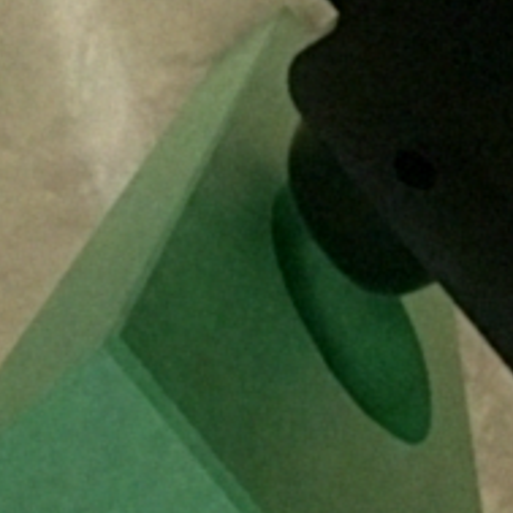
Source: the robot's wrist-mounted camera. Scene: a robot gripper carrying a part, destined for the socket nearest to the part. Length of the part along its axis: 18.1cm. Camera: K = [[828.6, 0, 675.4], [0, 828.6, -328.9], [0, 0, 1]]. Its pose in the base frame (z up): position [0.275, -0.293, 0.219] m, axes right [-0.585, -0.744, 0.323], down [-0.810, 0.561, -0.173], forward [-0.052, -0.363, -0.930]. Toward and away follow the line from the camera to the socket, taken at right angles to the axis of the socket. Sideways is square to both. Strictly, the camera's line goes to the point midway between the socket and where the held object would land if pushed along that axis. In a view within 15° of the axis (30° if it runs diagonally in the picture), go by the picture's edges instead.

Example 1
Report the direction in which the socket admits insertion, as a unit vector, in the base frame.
[0.00, 1.00, 0.00]

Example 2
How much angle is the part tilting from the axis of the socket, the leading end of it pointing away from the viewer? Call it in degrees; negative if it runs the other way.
5.1

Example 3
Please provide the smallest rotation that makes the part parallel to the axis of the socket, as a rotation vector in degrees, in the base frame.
[5, 0, -1]

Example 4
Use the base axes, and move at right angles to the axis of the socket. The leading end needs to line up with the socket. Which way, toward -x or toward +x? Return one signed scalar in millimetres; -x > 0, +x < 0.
8

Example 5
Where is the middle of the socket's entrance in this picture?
(353, 300)

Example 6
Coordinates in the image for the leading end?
(329, 221)

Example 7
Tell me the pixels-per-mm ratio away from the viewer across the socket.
2.9

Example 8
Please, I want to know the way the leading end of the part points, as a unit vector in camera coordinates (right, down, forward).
[-0.76, 0.59, -0.28]

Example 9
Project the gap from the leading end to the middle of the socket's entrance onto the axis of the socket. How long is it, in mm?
2 mm

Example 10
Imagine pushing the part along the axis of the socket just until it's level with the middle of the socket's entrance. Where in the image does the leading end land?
(314, 235)

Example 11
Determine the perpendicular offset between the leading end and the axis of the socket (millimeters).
9 mm
